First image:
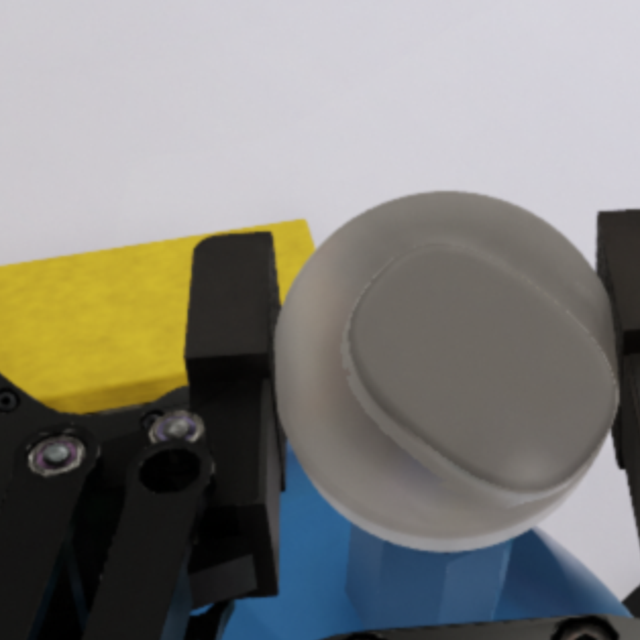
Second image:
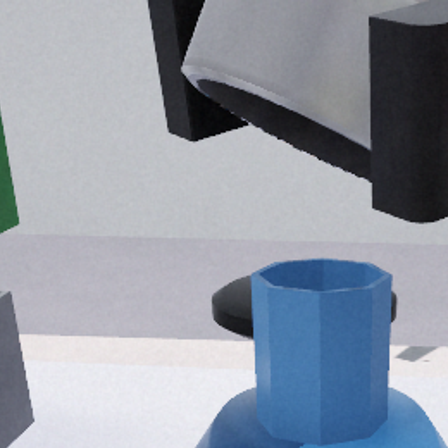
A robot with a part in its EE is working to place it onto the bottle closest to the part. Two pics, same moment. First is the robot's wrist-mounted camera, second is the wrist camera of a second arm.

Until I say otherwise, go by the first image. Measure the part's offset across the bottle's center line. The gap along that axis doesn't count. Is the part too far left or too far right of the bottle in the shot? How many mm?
Left, 0.9 mm

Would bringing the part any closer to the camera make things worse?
No

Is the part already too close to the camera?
No

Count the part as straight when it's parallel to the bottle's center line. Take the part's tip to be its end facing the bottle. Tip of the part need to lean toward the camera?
Yes

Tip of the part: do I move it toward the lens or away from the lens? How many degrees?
Toward the lens, 28°
